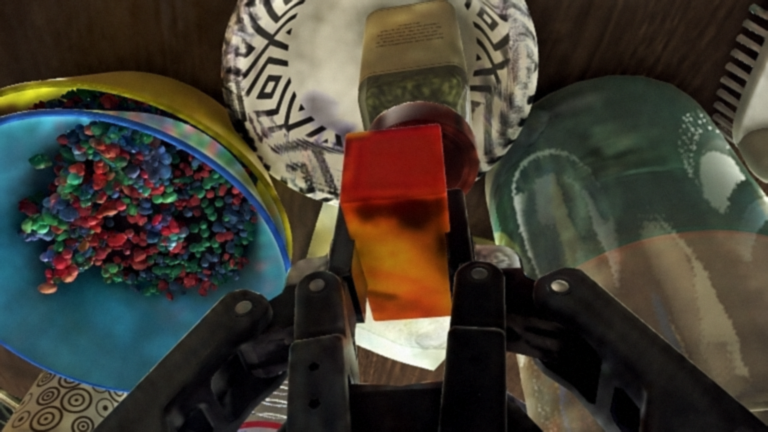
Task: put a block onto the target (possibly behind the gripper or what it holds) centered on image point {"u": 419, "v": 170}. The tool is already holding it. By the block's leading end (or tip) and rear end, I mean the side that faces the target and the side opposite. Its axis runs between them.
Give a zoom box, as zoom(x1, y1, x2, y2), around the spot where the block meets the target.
zoom(270, 30, 530, 290)
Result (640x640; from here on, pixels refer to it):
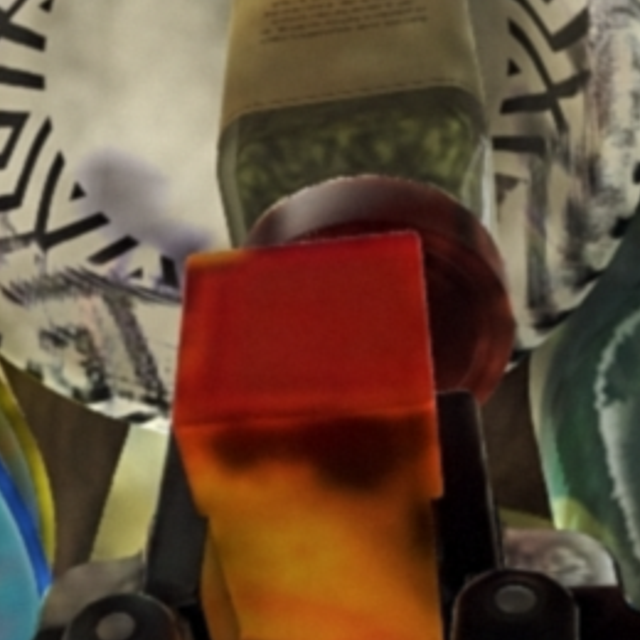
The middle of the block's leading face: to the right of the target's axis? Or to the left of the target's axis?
left
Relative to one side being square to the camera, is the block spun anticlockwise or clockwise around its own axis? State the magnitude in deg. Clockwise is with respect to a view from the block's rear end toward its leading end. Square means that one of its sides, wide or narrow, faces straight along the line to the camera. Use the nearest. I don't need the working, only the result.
5.9 degrees anticlockwise
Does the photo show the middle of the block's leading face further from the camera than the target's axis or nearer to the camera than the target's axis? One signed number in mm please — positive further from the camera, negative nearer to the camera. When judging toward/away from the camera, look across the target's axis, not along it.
-6.8
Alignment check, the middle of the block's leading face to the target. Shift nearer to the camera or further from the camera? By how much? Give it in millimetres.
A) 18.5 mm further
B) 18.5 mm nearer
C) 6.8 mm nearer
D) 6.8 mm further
D
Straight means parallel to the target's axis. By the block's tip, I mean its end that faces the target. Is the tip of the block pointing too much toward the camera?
Yes
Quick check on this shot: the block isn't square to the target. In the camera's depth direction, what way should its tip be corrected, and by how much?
Away from the camera, 5.2°
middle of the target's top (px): [368, 344]
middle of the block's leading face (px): [329, 410]
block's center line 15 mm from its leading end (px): [330, 493]
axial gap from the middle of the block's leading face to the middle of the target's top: 23.4 mm
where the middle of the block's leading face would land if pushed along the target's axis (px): [329, 309]
